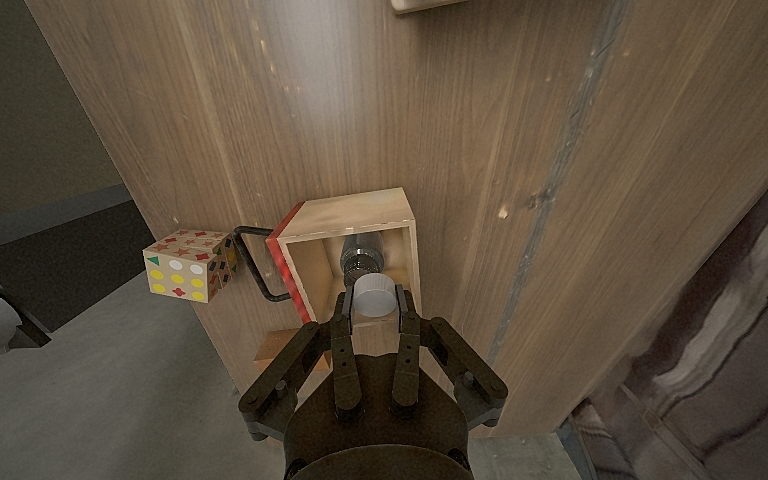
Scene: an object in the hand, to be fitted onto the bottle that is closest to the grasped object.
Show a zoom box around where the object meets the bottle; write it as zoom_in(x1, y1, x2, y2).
zoom_in(320, 220, 430, 330)
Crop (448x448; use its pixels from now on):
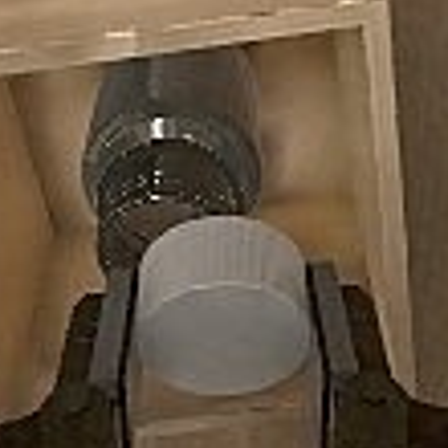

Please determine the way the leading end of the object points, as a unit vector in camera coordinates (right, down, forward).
[-0.05, -0.60, 0.80]

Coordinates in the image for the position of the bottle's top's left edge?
(94, 252)

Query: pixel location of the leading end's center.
(222, 274)

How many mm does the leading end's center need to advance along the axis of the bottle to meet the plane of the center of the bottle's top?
7.3 mm

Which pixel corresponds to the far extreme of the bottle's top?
(166, 307)

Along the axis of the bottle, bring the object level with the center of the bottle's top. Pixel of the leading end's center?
(222, 253)

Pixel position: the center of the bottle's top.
(167, 253)

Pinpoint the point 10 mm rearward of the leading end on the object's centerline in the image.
(223, 310)

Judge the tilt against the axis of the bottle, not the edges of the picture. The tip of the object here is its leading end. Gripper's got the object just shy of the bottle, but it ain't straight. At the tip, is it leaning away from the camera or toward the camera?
Toward

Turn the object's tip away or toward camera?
away

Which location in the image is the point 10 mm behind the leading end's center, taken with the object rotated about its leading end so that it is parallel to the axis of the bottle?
(223, 306)

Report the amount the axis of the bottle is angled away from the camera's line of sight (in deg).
40

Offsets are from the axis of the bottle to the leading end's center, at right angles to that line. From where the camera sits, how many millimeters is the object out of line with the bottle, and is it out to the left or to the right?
12.6 mm, to the right

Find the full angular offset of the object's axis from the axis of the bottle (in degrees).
8
